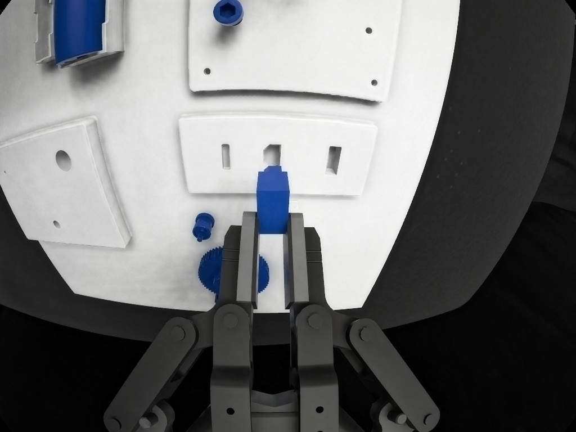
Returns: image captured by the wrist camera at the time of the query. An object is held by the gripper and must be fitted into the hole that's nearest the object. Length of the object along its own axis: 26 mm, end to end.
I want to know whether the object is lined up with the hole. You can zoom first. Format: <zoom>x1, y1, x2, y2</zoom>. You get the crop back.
<zoom>210, 110, 330, 230</zoom>
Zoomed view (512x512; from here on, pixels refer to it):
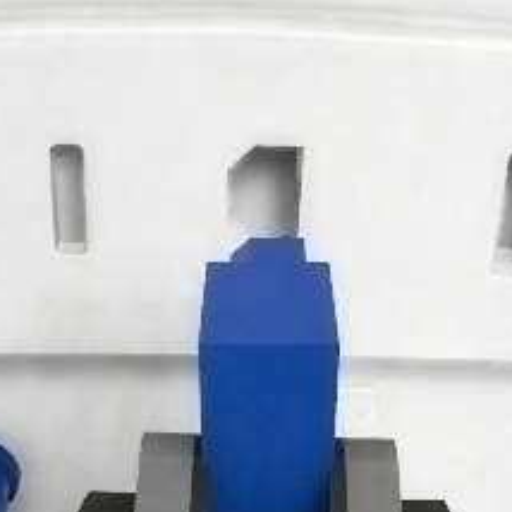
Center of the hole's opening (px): (263, 209)
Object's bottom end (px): (266, 304)
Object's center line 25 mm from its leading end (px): (268, 434)
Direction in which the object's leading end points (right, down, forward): [-0.06, -0.60, 0.80]
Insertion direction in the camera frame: [-0.08, -0.60, 0.79]
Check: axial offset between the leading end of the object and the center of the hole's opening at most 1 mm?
No
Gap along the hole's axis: 30.1 mm
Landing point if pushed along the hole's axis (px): (261, 198)
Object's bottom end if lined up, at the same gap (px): (267, 316)
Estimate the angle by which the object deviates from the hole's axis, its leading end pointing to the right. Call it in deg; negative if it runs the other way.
1
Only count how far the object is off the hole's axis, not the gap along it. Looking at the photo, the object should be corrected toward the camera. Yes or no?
No
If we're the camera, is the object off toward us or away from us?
toward us
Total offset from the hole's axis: 1.6 mm
